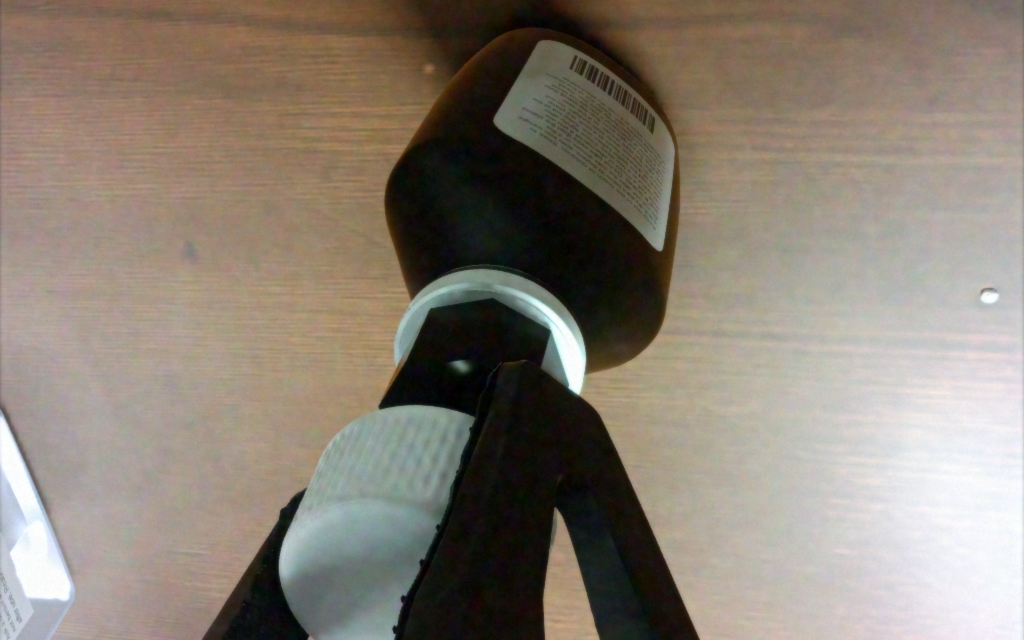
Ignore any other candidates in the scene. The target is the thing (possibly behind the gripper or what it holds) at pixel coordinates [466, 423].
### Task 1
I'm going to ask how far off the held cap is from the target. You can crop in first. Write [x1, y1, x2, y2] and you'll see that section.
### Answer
[150, 130, 660, 640]
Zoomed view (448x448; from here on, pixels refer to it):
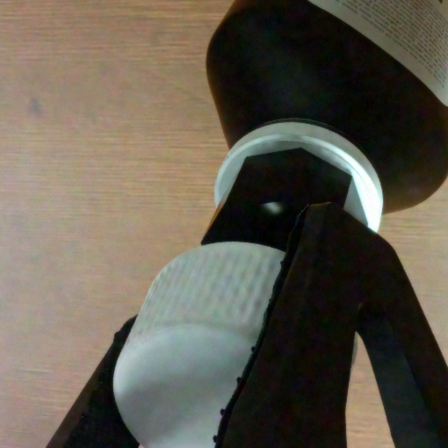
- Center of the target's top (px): (278, 257)
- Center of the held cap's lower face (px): (250, 329)
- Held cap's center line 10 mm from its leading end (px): (233, 378)
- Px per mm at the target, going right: 6.3
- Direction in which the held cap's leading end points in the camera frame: [0.17, -0.52, 0.84]
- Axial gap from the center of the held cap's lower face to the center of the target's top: 0.0202 m
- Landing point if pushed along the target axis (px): (281, 244)
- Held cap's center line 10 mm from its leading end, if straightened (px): (232, 379)
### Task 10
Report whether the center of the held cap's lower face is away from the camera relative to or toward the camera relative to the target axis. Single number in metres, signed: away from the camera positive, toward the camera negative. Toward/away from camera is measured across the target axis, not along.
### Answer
-0.0028
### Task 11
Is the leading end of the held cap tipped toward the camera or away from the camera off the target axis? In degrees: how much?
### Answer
Away, 1°
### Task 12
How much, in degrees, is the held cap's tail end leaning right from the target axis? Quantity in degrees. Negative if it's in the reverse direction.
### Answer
0
